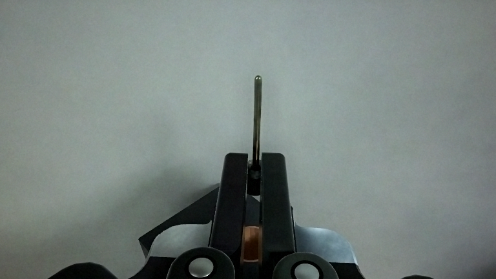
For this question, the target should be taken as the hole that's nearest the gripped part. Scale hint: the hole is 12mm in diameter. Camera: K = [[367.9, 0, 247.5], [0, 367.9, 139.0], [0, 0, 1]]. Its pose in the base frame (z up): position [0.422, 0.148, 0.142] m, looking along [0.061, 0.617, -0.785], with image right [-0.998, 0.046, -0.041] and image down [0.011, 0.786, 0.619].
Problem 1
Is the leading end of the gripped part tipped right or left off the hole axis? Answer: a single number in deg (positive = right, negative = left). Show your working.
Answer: Leading end at (255, 186)
30 mm back along its center line: (257, 106)
If it were straight, that would be at (250, 101)
The difference has a component of 6.2 px right
At about 4.06 px/mm, that's 6.2 / 4.06 = 1.5 mm
Its tail end leans asin(1.5 / 30) = 3° that way, so its leading end points left
So: -3
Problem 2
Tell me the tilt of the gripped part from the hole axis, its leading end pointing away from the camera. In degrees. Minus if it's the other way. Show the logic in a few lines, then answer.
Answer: Leading end at (255, 186)
30 mm back along its center line: (257, 106)
If it were straight, that would be at (250, 101)
The difference has a component of 5.4 px toward the camera
At about 2.2 px/mm, that's 5.4 / 2.2 = 2.5 mm
Its tail end leans asin(2.5 / 30) = 5° that way, so its leading end points away from the camera
So: 5
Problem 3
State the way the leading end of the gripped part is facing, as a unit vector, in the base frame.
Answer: [0.06, 1.00, -0.08]
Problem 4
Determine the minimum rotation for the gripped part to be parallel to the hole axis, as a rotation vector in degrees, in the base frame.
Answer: [4, 0, 3]
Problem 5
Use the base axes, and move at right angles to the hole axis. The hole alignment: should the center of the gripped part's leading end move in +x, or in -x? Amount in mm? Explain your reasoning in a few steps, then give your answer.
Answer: Move right ≈ -2.2 mm, along [-1.00, 0.00, -0.07]
Move away from the camera ≈ -7.9 mm, along [0.07, 0.00, -1.00]
x: -2.2 × -1.0 + -7.9 × 0.07 = 1.6 mm
So: +x, 1.6 mm
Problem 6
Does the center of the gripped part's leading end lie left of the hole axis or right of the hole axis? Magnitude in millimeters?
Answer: right, 2.2 mm
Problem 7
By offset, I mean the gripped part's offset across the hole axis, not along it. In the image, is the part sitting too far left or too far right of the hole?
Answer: Right
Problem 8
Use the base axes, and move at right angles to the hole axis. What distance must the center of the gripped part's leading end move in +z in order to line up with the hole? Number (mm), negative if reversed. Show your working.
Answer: Move right ≈ -2.2 mm, along [-1.00, 0.00, -0.07]
Move away from the camera ≈ -7.9 mm, along [0.07, 0.00, -1.00]
z: -2.2 × -0.07 + -7.9 × -1.0 = 8.1 mm
So: 8.1
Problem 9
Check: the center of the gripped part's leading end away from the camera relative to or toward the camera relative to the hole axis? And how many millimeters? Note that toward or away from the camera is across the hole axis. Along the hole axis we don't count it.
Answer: away, 7.9 mm
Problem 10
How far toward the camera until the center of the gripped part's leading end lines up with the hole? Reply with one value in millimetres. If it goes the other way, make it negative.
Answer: 7.9
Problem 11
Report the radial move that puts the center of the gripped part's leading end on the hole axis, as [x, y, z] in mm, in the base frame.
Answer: [1.6, 0.0, 8.1]
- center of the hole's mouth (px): (251, 243)
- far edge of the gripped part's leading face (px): (254, 176)
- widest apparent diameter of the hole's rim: 39 px
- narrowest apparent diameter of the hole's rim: 33 px
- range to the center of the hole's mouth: 11.9 cm
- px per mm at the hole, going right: 3.2
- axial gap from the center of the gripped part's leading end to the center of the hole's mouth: 16.7 mm
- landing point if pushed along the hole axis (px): (256, 222)
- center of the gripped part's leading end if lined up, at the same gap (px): (248, 207)
